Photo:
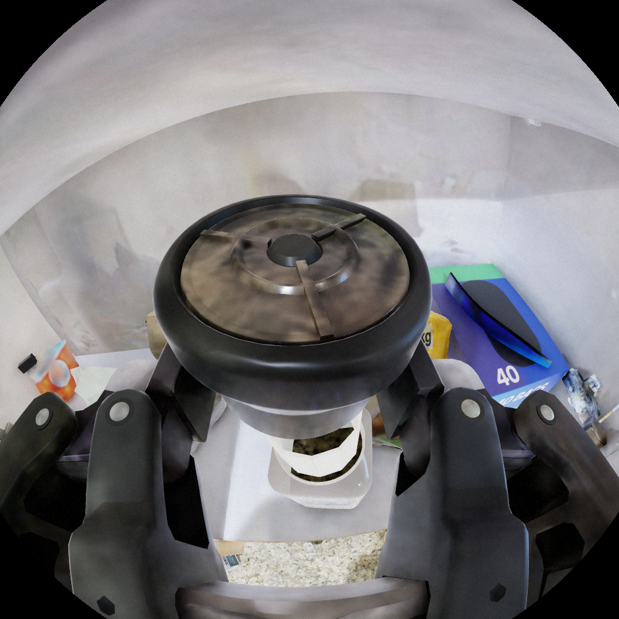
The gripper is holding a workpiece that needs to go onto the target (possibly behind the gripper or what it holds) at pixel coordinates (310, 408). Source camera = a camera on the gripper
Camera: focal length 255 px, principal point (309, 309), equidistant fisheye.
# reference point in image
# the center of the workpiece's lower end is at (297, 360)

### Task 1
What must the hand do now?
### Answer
Swing the workpiece's rear end 7° left and 7° away from the camera, pivoting on its lower end. Then push it straight on.
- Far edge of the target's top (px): (299, 367)
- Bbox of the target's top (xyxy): [258, 366, 362, 457]
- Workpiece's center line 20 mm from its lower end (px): (295, 313)
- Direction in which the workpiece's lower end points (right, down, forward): [-0.02, 0.69, 0.73]
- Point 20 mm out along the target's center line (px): (303, 382)
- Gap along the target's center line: 0.0326 m
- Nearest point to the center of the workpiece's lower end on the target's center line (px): (297, 359)
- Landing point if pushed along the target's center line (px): (310, 409)
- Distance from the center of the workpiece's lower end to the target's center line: 0.0004 m
